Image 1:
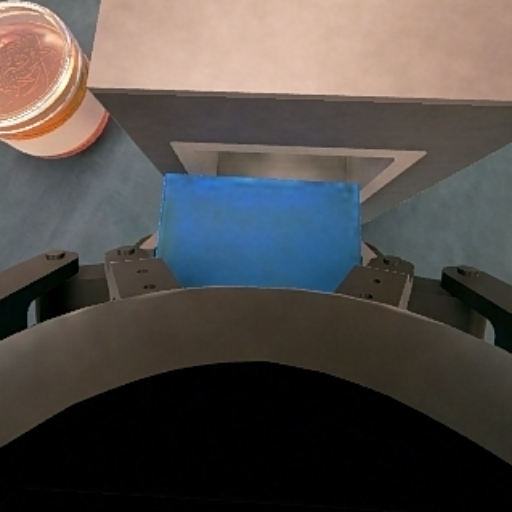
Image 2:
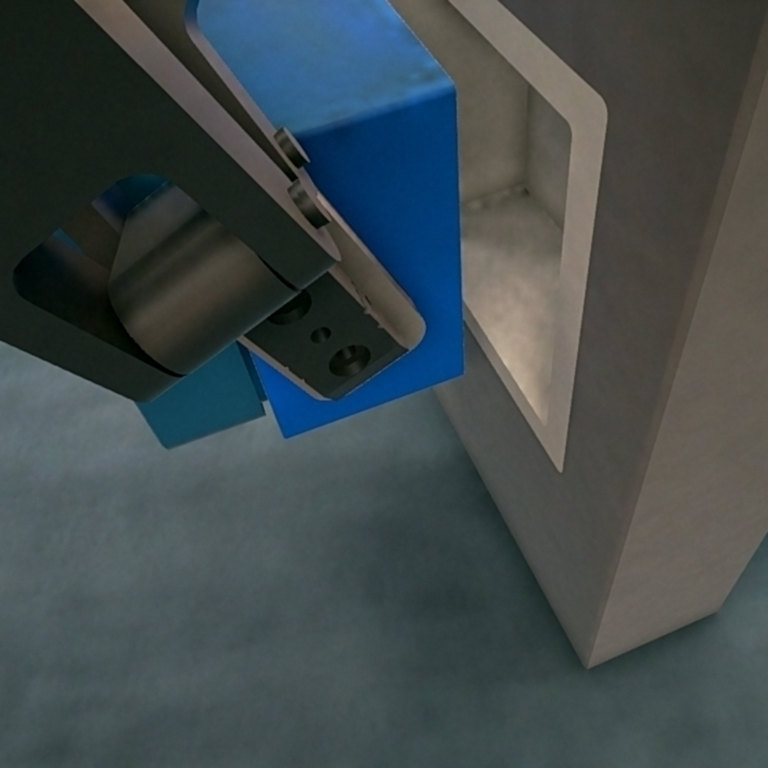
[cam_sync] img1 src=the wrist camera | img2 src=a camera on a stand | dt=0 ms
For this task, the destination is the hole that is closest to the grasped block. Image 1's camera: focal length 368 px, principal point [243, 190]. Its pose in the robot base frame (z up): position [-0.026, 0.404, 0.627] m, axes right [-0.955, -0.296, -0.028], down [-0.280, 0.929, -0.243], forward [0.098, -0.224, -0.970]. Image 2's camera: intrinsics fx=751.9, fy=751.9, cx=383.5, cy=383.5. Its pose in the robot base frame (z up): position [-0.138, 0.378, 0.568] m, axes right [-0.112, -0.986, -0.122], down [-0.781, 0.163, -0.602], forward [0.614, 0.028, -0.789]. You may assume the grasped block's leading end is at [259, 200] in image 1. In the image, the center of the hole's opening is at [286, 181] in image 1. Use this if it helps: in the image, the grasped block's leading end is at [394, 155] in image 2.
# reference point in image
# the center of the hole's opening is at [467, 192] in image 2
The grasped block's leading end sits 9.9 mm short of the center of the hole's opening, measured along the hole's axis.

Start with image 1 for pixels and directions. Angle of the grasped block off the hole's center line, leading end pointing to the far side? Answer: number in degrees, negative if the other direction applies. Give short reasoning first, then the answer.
If it were straight, the grasped block would be seen about 77° from end-on
It's seen about 77° from end-on
Its tail end leans 77 - 77 = 0°
Answer: 0
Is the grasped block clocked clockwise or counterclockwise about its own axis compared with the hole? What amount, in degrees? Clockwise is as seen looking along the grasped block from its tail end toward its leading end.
1° clockwise
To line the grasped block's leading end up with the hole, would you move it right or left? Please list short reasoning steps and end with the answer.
Leading end at [259, 200], hole at [286, 181]
Gap along the axis ≈ 9.9 mm
Pushed straight in, it lands at [260, 177]
Its miss has a component of 26.2 px left
Scale that way ≈ 2.44 px/mm
Offset = 26.2 / 2.44 = 10.7 mm
Answer: Right
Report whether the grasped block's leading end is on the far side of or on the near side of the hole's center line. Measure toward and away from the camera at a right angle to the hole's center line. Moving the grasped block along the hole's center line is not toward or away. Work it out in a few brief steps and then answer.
Image 1: leading end at [259, 200], hole at [286, 181]
Image 2: leading end at [394, 155], hole at [467, 192]
Let g be the gap along the axis, d the offset away from image 1's camera, and s the offset to the right in image 1
s ≈ -10.7 mm
In image 1 it looks 8.0 mm out along the axis: 0.96 g + 0.27 d + 0.01 s = 8.0
In image 2 it looks -10.7 mm across the axis (down is positive): 0.78 d + 0.63 s = -10.7
Solving: g = 9.9 mm, d = -5.1 mm
Answer: Near side
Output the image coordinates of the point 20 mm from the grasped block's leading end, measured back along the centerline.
[256, 251]
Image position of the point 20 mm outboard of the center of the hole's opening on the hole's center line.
[285, 228]
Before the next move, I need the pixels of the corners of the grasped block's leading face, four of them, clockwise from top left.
[164, 172], [360, 183], [322, 219], [193, 212]
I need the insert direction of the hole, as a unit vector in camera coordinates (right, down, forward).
[0.05, -0.97, 0.24]
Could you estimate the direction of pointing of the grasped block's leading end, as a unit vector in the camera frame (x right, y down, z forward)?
[0.06, -0.96, 0.26]
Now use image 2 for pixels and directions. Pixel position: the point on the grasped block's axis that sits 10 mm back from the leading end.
[343, 171]
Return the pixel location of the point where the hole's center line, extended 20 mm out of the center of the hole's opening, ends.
[366, 227]
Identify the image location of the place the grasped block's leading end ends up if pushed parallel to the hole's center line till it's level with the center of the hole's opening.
[442, 139]
